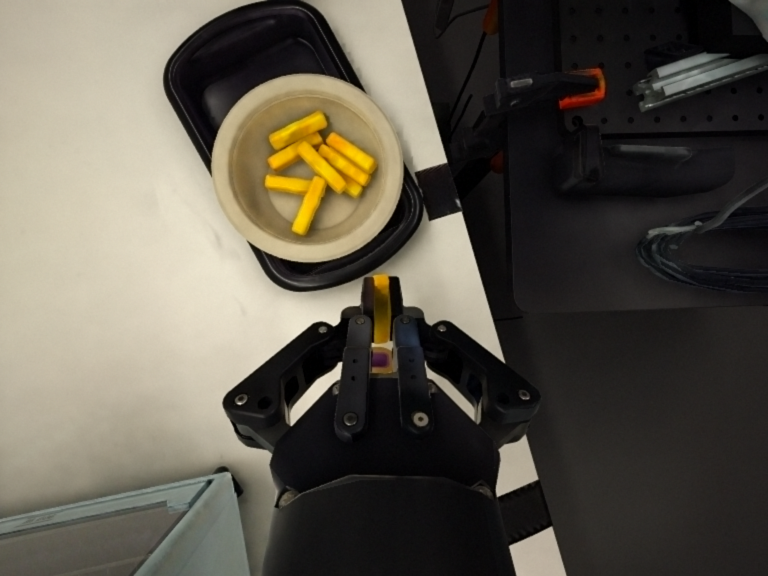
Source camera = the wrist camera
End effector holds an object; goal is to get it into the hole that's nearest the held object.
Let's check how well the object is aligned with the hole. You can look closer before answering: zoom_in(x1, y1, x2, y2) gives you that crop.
zoom_in(330, 290, 440, 400)
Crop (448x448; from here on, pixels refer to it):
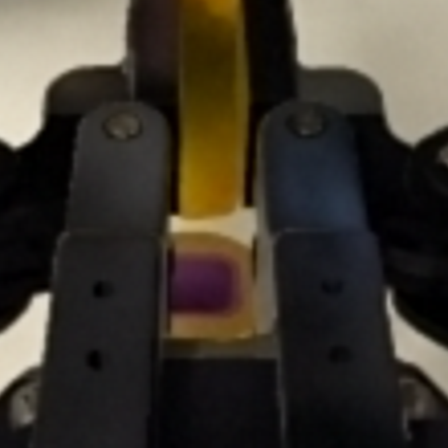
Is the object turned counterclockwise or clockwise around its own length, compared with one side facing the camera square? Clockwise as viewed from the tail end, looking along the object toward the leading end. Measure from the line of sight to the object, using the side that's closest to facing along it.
Counterclockwise
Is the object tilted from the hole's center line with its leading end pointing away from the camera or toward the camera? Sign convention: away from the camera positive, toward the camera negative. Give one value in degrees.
+4
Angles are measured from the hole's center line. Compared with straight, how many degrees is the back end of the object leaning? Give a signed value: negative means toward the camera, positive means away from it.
-4°
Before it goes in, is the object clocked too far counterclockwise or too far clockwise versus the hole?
counterclockwise
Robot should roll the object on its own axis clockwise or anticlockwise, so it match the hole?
clockwise
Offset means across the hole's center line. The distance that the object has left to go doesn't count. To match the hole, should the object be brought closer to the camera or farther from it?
Farther
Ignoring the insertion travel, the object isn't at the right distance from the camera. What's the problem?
It's too close to the camera.
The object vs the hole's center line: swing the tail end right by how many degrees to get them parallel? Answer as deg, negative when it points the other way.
+1
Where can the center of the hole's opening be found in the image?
(195, 285)
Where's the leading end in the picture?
(202, 201)
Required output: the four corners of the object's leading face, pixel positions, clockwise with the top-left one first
(167, 181), (227, 175), (239, 220), (176, 227)
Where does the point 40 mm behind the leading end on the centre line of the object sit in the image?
(208, 22)
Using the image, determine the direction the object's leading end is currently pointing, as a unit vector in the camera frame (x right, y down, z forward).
[-0.03, 0.79, 0.61]
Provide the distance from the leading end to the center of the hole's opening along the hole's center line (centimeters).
2.57 cm
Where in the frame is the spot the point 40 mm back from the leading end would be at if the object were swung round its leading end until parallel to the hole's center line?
(211, 10)
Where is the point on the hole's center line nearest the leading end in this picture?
(199, 181)
